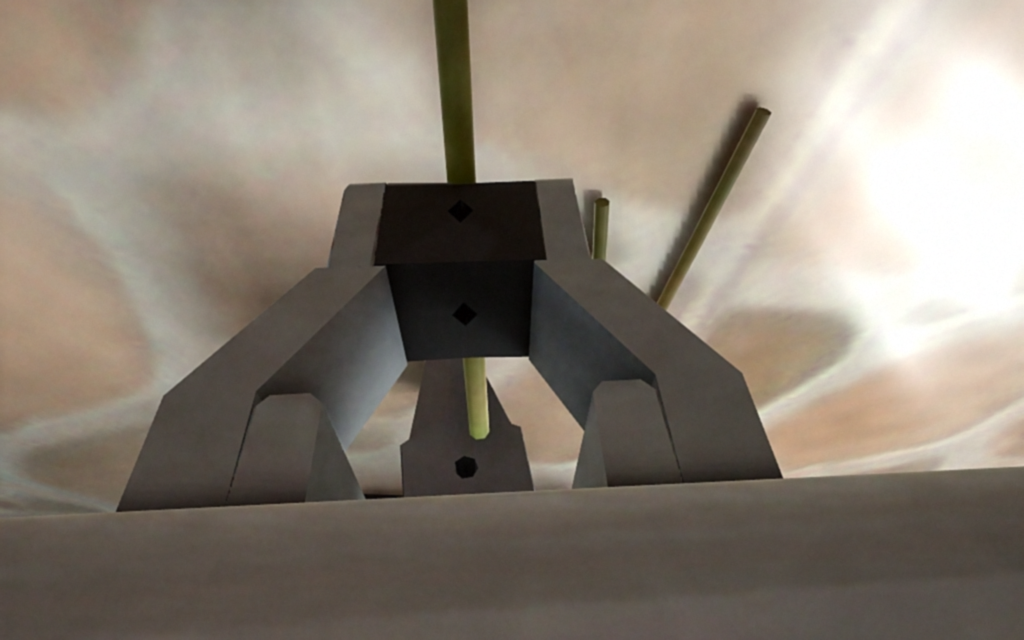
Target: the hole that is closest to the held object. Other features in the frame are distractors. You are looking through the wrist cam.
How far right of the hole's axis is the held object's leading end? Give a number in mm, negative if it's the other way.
+3

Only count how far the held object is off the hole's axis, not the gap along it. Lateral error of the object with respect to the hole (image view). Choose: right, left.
Right

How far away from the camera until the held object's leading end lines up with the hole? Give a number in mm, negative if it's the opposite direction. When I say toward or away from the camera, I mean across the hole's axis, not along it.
-3

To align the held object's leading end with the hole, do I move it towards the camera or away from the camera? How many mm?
3 mm towards

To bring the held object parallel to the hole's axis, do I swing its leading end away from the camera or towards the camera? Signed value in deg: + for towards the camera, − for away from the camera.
-5
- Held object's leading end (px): (479, 431)
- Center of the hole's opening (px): (465, 467)
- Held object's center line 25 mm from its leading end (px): (473, 347)
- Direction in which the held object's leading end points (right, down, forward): [0.00, 0.71, 0.71]
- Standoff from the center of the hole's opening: 10 mm
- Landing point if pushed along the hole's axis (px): (480, 453)
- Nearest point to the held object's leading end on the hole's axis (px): (463, 445)
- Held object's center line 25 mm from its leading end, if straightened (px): (475, 356)
